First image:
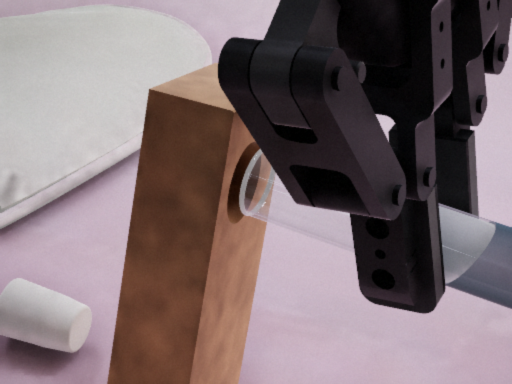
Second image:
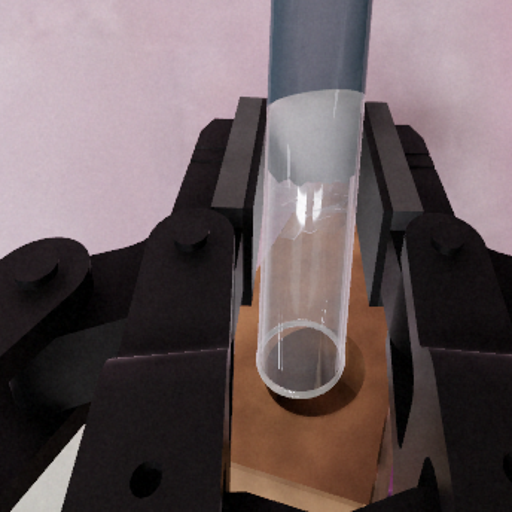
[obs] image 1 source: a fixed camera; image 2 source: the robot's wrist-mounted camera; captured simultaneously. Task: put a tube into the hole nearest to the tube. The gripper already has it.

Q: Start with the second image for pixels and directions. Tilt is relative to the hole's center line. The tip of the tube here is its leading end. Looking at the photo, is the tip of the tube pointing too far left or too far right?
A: It's pointing too far left.

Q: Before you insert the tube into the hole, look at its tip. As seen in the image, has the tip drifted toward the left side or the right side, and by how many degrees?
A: The left side, 5 degrees

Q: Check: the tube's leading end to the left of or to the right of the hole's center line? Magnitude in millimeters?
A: left, 3 mm

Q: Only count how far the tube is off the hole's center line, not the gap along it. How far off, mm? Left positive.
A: 3 mm

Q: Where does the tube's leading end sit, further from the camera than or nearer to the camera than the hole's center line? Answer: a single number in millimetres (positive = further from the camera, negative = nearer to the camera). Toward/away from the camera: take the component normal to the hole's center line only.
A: 1
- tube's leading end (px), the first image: (255, 180)
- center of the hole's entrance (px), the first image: (244, 183)
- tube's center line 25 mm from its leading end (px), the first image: (335, 207)
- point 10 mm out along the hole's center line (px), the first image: (277, 192)
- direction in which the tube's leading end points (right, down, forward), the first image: [-0.89, -0.31, 0.35]
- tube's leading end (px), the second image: (300, 359)
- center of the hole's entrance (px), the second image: (314, 367)
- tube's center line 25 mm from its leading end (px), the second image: (306, 265)
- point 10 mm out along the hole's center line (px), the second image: (313, 331)
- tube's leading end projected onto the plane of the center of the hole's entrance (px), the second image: (301, 366)
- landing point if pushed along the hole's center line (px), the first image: (249, 178)

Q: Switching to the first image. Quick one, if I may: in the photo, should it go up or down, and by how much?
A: Down, 2 mm

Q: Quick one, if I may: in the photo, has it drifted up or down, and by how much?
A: Up, 2 mm

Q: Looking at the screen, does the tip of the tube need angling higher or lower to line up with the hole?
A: Lower

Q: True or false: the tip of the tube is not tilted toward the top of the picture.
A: False
